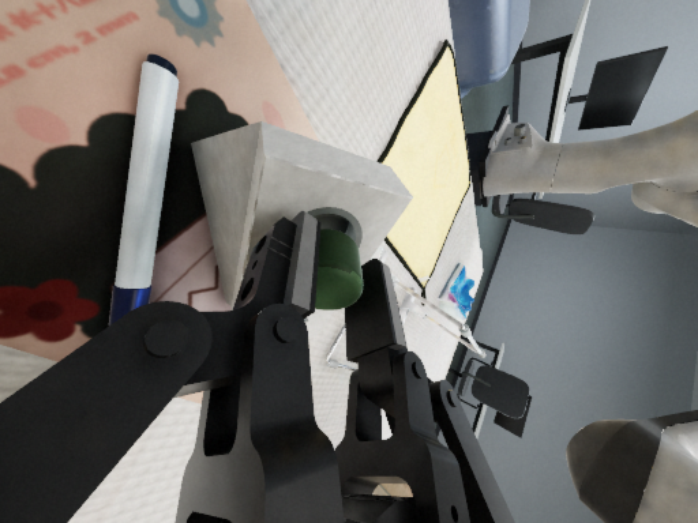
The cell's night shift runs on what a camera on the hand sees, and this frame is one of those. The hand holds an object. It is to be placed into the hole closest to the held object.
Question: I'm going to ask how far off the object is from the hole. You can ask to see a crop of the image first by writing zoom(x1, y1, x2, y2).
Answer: zoom(250, 190, 410, 350)
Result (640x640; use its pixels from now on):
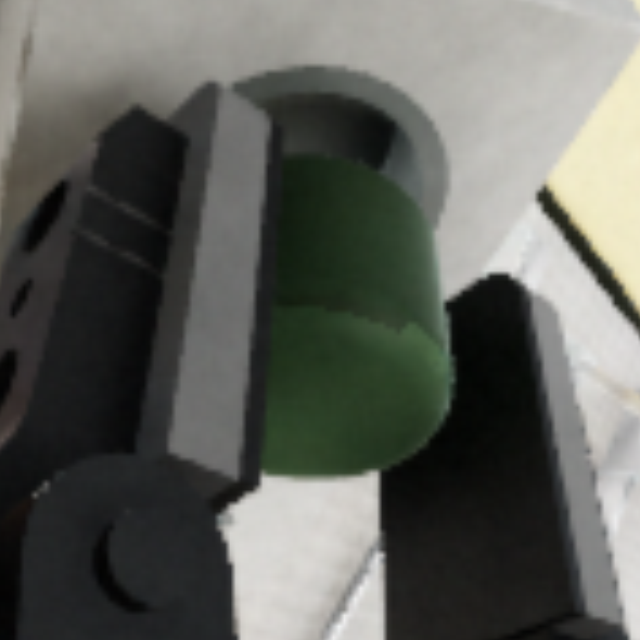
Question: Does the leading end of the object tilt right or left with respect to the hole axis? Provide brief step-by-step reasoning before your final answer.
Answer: Leading end at (298, 255)
20 mm back along its center line: (295, 415)
If it were straight, that would be at (340, 412)
The difference has a component of 45.0 px left
At about 10.81 px/mm, that's 45.0 / 10.81 = 4.2 mm
Its back end leans asin(4.2 / 20) = 12° that way, so its leading end points right
Answer: Right
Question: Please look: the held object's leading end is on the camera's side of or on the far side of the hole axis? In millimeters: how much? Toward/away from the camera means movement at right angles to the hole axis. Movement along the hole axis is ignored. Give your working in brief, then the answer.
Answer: Leading end at (298, 255), hole at (291, 210)
Gap along the axis ≈ 5.1 mm
Pushed straight in, it lands at (289, 221)
Its miss has a component of 9.6 px away from the camera
Scale that way ≈ 6.37 px/mm
Offset = 9.6 / 6.37 = 1.5 mm
Answer: Far side, 1.5 mm
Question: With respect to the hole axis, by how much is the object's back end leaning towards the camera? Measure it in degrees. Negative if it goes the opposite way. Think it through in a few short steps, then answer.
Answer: If it were straight, the object would be seen about 49° from end-on
It's seen about 47° from end-on
Its back end leans 49 - 47 = 2° towards the camera, so its leading end points away from the camera
Answer: 2
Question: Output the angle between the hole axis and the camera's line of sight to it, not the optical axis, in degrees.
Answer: 46 degrees
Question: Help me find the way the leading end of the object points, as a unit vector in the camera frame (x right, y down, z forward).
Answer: [-0.05, -0.76, 0.65]
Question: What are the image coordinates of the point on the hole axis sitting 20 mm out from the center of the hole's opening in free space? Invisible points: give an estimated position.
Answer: (332, 357)
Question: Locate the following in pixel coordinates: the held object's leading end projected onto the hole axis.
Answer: (300, 244)
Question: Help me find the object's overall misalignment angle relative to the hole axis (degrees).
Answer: 12 degrees
